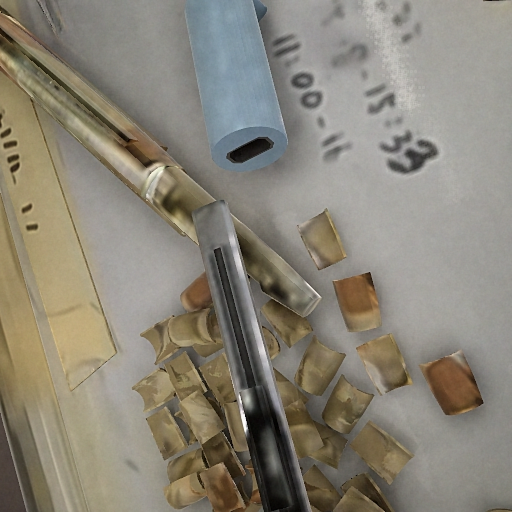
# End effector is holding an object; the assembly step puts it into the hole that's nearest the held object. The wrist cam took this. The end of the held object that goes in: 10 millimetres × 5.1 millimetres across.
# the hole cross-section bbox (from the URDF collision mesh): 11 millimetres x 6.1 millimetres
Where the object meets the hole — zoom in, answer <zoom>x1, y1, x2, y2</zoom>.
<zoom>30, 110, 310, 390</zoom>
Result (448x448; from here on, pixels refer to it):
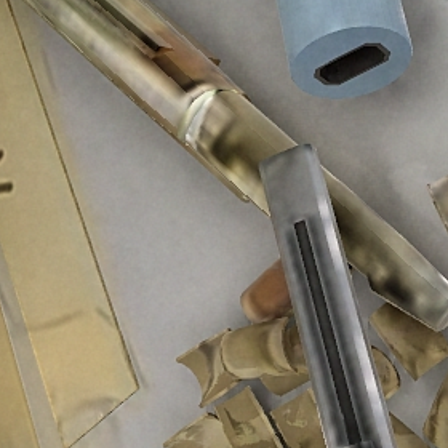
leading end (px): (287, 157)
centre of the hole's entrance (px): (351, 64)
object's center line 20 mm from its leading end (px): (314, 263)
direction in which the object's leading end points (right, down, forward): [-0.25, -0.90, 0.36]
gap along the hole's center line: 8.1 mm
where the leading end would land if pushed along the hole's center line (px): (280, 116)
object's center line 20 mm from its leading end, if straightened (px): (306, 264)
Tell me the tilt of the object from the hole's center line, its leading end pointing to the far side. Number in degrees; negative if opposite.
-1
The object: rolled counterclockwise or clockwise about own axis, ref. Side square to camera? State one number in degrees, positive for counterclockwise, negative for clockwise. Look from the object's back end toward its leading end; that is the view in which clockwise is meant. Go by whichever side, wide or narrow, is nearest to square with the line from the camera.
17
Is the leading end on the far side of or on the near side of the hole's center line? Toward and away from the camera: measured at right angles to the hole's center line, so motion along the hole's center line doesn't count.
far side
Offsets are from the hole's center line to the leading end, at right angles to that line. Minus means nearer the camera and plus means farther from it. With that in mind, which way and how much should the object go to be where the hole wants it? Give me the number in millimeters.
-11.8 mm
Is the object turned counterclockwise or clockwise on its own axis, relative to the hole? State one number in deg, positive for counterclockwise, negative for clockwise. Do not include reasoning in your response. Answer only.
-11
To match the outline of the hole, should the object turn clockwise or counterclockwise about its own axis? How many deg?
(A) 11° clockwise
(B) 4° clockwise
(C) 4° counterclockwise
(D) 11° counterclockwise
D
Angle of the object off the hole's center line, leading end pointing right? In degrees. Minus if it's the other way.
-4
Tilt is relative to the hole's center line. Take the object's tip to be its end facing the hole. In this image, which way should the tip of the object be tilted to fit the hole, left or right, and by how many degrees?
Right, 4 degrees
